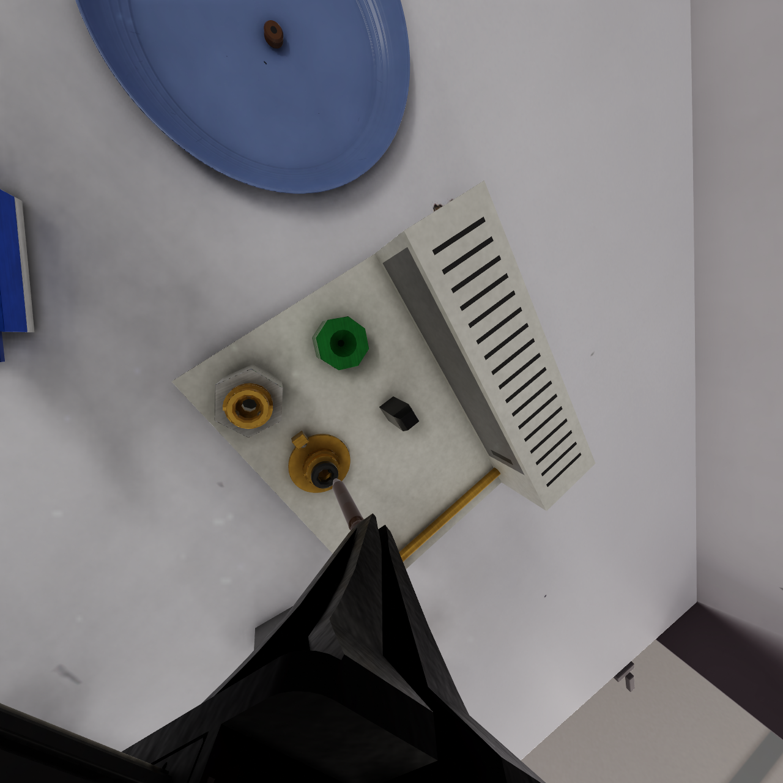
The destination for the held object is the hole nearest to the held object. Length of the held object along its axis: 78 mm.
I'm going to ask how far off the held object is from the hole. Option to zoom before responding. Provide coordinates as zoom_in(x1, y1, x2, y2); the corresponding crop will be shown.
zoom_in(260, 420, 360, 520)
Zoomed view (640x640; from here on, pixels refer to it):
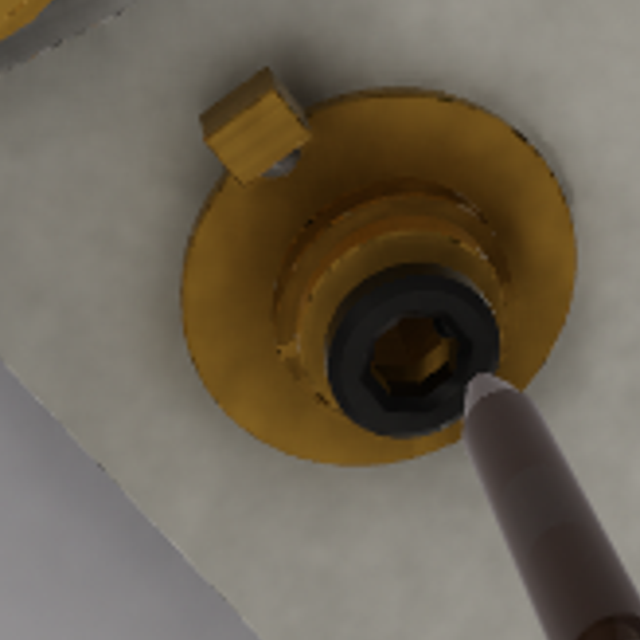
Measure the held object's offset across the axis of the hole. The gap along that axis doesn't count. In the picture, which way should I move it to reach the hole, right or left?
left
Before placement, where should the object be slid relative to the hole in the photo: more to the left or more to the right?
It should be slid more to the left.
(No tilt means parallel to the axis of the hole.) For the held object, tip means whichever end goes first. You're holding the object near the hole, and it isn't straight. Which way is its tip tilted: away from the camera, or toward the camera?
away
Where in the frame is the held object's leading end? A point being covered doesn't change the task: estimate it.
(483, 389)
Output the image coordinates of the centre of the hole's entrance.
(416, 361)
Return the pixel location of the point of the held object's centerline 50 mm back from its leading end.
(593, 617)
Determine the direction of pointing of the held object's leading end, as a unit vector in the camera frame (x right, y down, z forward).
[-0.34, -0.08, 0.94]
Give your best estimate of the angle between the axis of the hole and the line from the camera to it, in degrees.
26°
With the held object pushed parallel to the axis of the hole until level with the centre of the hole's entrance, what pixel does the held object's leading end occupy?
(466, 351)
